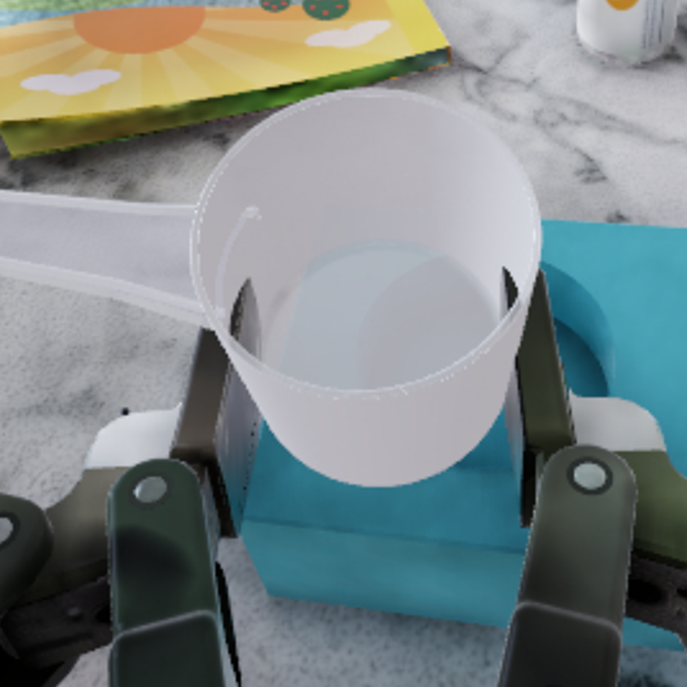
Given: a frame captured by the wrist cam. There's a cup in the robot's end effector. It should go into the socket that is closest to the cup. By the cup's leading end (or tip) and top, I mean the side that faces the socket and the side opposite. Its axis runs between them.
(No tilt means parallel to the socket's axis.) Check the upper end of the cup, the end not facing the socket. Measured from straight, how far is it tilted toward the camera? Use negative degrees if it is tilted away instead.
13°
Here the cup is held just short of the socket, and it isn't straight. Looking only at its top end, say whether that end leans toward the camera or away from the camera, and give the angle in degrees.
Toward the camera, 13°
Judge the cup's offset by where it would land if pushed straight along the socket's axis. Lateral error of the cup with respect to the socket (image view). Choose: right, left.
Left
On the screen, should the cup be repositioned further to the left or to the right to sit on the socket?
It should be repositioned further to the right.
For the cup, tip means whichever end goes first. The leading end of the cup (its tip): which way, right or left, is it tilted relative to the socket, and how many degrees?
Left, 2°
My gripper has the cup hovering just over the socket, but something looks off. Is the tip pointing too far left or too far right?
Too far left.
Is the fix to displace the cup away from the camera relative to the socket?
Yes
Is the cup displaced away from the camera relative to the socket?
No
